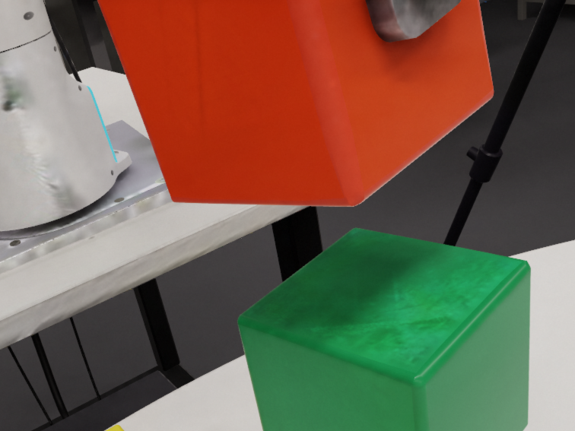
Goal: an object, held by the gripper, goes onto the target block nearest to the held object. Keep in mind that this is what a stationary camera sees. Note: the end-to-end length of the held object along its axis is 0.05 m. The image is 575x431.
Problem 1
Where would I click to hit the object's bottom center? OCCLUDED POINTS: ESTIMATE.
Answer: (328, 152)
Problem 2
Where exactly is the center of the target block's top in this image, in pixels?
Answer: (379, 288)
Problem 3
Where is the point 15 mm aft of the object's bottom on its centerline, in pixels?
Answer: (308, 81)
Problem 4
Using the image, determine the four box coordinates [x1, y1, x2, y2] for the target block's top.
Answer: [232, 223, 533, 381]
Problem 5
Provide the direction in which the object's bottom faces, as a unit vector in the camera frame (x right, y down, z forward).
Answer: [0.33, 0.85, 0.42]
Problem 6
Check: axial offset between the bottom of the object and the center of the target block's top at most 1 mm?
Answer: no
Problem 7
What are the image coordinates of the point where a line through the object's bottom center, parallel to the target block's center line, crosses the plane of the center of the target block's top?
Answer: (348, 298)
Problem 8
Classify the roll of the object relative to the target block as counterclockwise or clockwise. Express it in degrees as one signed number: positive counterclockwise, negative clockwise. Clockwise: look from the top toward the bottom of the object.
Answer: 0.0
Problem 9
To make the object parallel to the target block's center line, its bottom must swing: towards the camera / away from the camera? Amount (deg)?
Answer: 3.6° away
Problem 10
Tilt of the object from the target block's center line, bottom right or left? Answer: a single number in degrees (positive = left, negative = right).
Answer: -7.3
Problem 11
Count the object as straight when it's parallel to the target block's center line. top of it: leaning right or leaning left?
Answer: left
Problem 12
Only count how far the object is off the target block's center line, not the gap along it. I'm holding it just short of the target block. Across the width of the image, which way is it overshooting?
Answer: To the left.
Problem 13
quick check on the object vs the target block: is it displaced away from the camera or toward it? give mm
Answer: toward the camera, 2.8 mm
